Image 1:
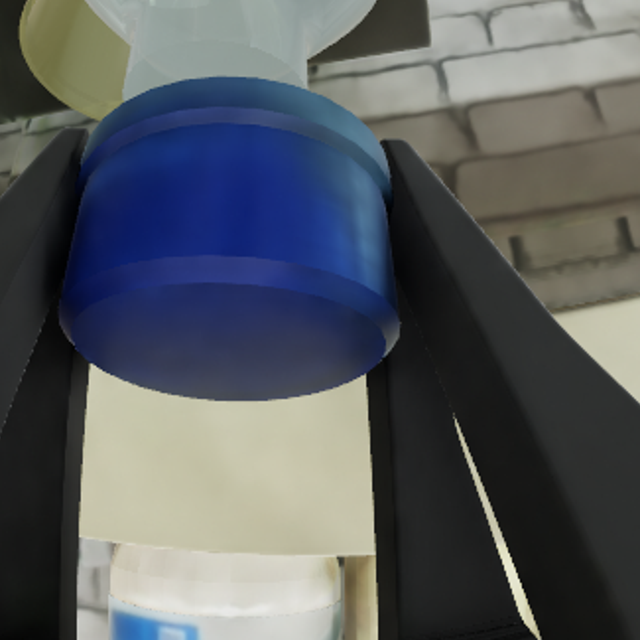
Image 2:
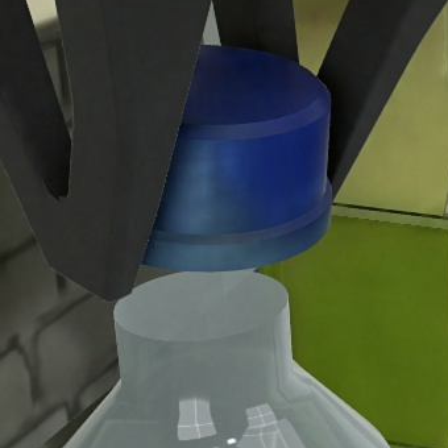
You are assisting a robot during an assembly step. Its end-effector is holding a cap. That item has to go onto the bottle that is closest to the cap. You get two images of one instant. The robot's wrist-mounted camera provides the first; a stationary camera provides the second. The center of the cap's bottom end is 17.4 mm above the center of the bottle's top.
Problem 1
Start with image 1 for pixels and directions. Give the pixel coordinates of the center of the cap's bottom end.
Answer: (234, 191)

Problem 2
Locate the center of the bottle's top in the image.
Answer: (215, 104)

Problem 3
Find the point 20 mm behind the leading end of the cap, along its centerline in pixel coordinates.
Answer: (227, 356)

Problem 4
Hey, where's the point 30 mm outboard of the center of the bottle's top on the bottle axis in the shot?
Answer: (201, 313)

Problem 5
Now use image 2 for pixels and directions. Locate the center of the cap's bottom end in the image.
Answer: (206, 212)

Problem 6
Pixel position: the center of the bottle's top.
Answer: (201, 302)

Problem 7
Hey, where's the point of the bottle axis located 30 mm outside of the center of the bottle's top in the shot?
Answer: (186, 114)

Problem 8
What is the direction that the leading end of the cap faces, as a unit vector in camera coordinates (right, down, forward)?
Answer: [-0.11, 0.91, 0.39]

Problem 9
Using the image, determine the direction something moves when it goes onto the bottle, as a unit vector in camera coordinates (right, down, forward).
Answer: [0.00, 0.95, 0.32]

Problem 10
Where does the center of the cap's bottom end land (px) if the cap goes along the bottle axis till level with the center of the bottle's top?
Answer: (215, 322)

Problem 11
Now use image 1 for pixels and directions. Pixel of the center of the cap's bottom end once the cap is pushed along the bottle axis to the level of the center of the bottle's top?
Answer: (239, 74)

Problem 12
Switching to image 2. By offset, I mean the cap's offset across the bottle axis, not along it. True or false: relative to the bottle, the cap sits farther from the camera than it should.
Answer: False

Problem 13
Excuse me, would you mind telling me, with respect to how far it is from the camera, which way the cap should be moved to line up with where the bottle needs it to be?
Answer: Farther from the camera

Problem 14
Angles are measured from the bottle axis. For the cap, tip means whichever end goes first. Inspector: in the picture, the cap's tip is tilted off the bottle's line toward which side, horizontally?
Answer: Left

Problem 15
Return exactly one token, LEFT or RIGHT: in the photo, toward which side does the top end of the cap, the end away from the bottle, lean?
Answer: RIGHT

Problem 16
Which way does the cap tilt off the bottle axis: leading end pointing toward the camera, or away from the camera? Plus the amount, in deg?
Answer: Away, 5.9°

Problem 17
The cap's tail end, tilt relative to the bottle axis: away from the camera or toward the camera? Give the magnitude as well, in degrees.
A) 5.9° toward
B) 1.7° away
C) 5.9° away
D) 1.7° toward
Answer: A

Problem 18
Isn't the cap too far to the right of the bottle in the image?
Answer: Yes
